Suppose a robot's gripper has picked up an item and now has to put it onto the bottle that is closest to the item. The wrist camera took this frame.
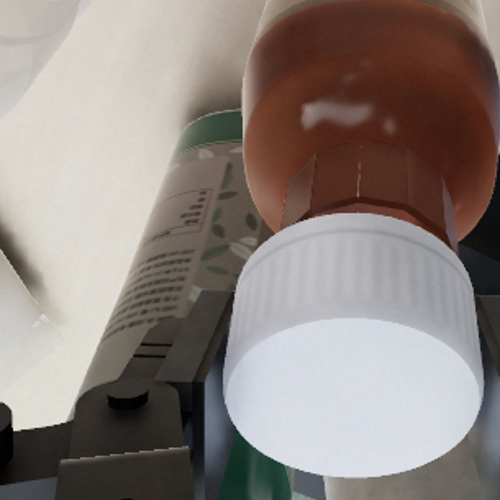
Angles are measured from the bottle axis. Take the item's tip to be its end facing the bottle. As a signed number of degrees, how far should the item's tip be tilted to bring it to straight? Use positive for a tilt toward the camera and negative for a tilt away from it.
-4°

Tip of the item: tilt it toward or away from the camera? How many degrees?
Away, 4°

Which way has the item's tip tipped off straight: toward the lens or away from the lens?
Toward the lens, by 4°.

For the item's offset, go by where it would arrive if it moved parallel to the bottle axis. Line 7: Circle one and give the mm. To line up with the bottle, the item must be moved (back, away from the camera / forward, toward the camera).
Back, away from the camera, 3.9 mm

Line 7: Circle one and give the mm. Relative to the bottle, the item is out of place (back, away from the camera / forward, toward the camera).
Forward, toward the camera, 3.9 mm

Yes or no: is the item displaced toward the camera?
Yes

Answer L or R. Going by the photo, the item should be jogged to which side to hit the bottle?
R

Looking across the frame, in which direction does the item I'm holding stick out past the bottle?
To the left.

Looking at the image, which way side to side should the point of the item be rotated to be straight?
Right

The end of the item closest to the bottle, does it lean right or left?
It leans left.
